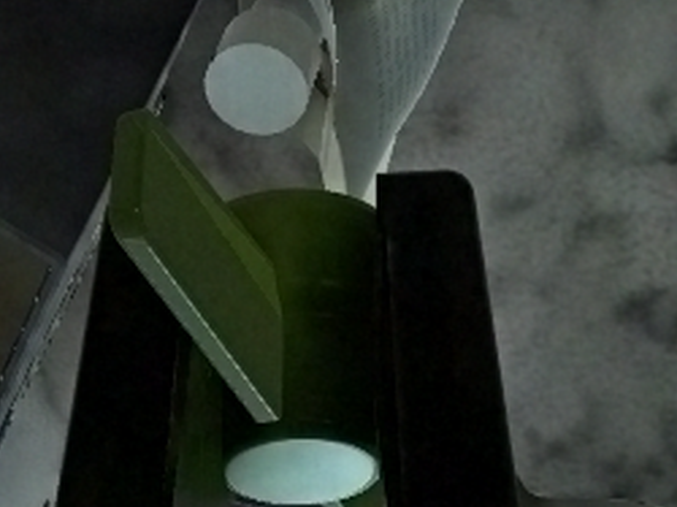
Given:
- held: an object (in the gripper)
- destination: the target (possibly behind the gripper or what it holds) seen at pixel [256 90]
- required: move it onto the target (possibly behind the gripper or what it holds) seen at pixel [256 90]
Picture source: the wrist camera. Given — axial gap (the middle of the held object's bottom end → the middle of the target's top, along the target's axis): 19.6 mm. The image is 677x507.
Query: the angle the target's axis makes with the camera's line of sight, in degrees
33.2
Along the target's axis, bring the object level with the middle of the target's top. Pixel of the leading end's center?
[334, 108]
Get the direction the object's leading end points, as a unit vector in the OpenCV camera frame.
[-0.02, -0.76, 0.65]
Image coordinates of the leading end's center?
[294, 233]
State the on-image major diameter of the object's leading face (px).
211
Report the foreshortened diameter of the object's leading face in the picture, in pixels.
116
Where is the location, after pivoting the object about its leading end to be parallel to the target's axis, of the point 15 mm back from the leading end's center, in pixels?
[255, 356]
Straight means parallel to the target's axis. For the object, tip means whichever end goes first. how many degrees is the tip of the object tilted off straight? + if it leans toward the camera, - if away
+16.9°
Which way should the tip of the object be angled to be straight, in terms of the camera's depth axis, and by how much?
Away from the camera, 16.9°
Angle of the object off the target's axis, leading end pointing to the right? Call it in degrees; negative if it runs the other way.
-16.2
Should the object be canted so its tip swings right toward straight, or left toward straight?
Right
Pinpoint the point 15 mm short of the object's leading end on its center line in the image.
[295, 404]
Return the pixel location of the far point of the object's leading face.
[263, 286]
